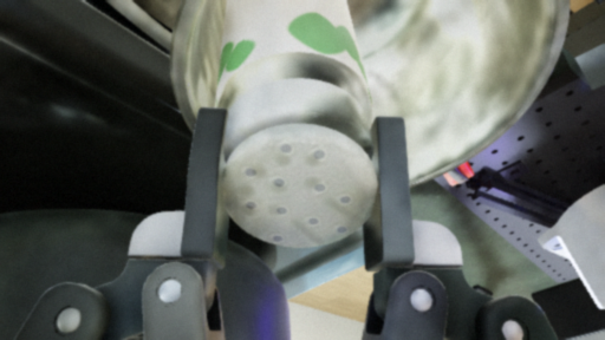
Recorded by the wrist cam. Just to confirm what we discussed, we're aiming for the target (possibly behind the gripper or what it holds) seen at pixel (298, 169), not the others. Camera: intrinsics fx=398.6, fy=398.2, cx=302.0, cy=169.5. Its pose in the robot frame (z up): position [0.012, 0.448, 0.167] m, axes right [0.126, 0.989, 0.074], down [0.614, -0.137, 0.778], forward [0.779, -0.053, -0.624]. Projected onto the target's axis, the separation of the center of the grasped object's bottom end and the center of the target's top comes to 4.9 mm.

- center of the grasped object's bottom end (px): (299, 185)
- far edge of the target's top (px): (302, 211)
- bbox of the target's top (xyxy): [220, 112, 375, 211]
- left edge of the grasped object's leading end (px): (224, 188)
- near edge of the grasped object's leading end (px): (295, 121)
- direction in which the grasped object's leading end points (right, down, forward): [0.01, -0.64, 0.77]
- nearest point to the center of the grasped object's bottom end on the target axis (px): (300, 184)
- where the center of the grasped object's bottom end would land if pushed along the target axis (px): (298, 170)
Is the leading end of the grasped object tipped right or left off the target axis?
right
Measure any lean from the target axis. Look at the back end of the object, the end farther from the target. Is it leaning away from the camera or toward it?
Toward it
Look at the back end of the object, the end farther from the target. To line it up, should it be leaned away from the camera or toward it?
Away
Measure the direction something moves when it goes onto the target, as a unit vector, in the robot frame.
[0.00, 0.00, -1.00]
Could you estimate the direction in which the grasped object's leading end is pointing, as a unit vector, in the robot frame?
[0.21, 0.06, -0.98]
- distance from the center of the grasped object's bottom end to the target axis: 0 mm
